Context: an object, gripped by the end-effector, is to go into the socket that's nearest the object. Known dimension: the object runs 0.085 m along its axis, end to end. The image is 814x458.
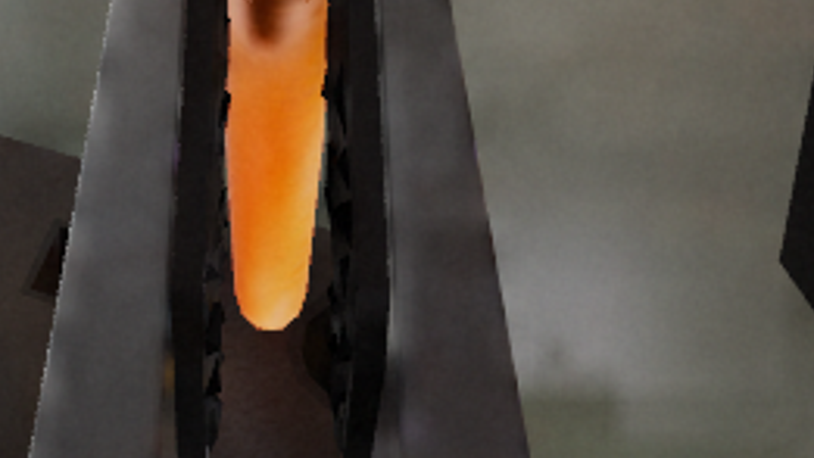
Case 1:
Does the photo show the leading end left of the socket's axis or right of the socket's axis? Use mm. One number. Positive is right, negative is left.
-9.6
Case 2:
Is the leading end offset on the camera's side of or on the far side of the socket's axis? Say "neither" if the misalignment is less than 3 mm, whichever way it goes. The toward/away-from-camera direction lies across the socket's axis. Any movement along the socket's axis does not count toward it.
neither
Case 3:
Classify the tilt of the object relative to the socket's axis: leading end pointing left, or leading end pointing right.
right
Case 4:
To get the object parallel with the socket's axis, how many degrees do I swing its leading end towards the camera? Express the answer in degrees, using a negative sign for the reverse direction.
-1
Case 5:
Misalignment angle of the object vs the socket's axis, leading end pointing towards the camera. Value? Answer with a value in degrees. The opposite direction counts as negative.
1
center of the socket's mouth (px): (361,352)
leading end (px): (269,309)
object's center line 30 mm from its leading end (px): (275,93)
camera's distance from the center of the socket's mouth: 17.3 cm
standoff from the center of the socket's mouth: 2.5 mm
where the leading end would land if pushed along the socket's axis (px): (267,324)
